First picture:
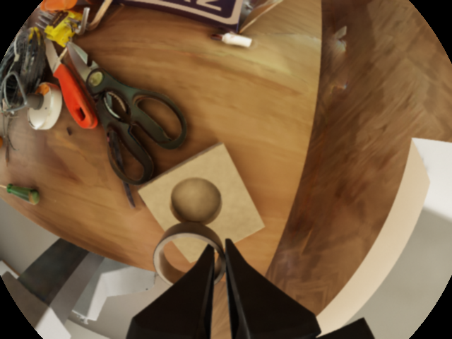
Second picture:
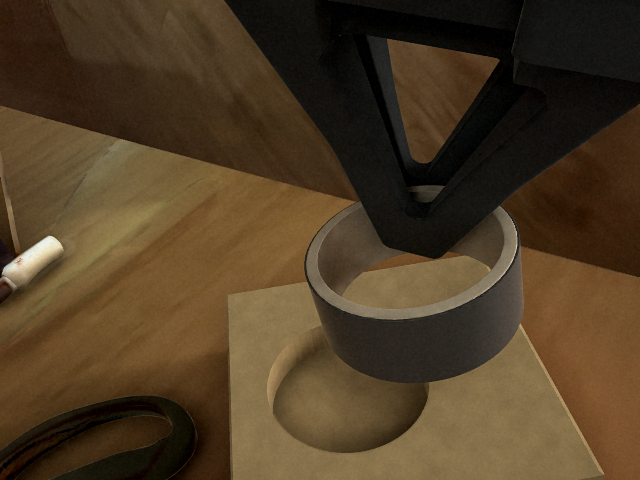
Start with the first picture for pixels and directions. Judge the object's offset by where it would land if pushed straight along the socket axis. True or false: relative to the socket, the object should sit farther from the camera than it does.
False
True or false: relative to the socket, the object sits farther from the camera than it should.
True
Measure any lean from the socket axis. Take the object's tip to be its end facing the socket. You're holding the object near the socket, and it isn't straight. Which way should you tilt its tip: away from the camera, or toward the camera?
toward
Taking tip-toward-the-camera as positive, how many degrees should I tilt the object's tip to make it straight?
8 degrees
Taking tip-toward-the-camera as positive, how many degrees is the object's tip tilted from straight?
-8 degrees
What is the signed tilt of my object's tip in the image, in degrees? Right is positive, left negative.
2°
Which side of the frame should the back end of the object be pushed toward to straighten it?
Right
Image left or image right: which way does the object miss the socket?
Image left
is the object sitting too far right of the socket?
no
